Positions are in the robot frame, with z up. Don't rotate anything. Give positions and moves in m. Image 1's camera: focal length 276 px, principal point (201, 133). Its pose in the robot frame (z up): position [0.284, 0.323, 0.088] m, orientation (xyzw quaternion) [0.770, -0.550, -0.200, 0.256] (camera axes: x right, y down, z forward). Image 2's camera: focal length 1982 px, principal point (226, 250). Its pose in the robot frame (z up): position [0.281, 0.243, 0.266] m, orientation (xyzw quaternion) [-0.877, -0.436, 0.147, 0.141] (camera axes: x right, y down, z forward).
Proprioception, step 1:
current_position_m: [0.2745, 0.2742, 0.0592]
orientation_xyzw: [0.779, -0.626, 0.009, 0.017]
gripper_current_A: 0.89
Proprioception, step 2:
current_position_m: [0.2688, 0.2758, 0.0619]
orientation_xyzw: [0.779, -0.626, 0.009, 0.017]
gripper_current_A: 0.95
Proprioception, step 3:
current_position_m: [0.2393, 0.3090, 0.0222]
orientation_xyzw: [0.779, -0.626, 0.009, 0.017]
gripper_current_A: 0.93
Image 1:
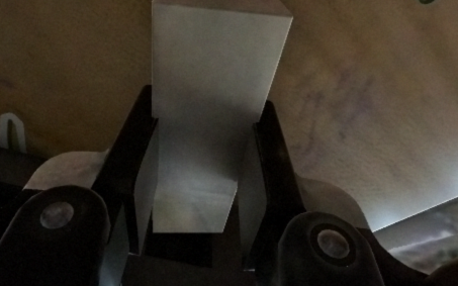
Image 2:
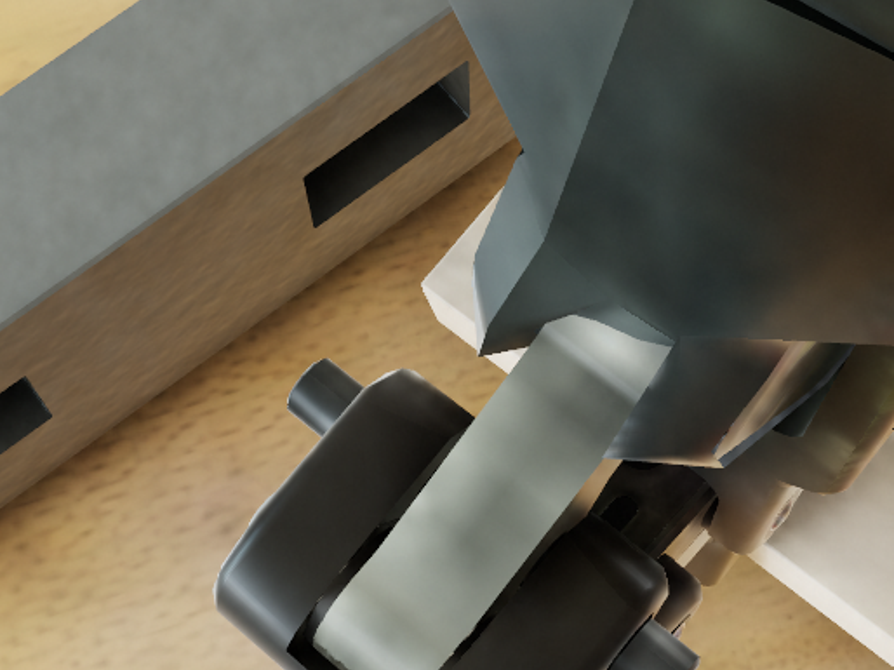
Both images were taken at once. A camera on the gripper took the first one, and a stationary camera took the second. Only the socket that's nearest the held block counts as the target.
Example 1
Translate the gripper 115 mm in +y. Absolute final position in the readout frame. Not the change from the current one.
[0.2393, 0.4240, 0.0222]

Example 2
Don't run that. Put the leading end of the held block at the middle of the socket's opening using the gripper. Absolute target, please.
[0.2216, 0.3065, 0.0223]

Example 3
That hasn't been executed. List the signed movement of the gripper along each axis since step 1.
[-0.0352, 0.0348, -0.0370]

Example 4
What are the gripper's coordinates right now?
[0.2393, 0.3090, 0.0222]
